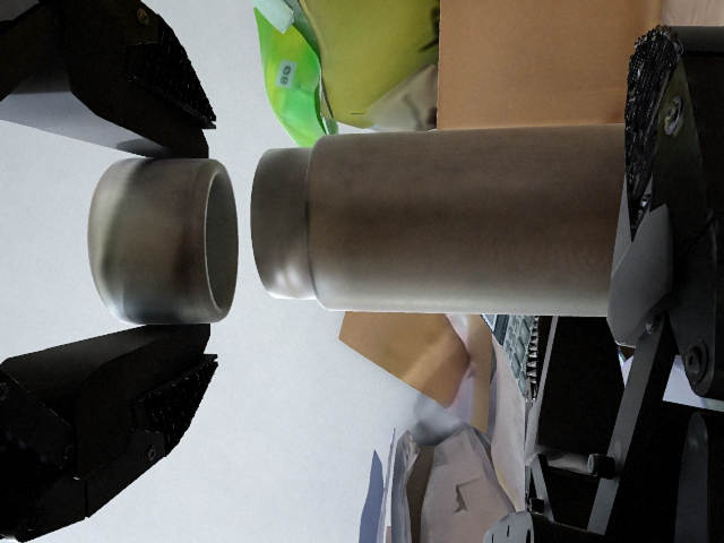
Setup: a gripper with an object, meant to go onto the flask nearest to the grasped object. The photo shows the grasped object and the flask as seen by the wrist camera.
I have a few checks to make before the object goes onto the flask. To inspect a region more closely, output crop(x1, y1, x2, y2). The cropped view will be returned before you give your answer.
crop(30, 80, 330, 380)
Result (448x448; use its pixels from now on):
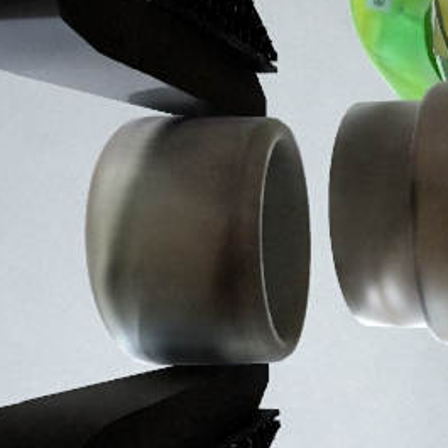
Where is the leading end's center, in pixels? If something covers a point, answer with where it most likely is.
[289, 241]
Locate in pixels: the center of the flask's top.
[369, 216]
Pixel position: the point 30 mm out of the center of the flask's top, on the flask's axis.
[255, 217]
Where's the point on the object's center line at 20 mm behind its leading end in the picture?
[208, 241]
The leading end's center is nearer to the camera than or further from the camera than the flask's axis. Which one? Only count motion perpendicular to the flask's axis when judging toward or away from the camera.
Further
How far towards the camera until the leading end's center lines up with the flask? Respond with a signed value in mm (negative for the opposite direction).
4
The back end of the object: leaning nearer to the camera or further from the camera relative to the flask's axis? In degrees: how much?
13 degrees nearer
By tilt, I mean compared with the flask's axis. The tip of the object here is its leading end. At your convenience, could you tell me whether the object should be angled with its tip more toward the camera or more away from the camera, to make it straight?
Toward
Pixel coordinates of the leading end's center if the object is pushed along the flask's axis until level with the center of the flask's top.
[376, 240]
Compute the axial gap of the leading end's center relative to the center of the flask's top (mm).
23
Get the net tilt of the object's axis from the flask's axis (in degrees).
13
